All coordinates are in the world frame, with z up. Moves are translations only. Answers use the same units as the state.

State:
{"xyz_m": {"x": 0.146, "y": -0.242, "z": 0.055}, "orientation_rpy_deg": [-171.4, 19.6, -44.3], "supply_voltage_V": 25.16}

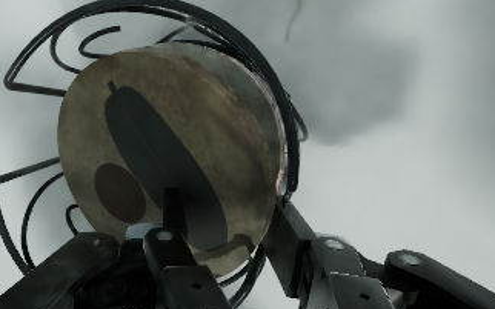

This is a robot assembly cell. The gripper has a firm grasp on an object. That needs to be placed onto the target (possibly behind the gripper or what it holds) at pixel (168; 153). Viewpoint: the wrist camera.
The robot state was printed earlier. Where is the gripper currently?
{"x": 0.146, "y": -0.242, "z": 0.055}
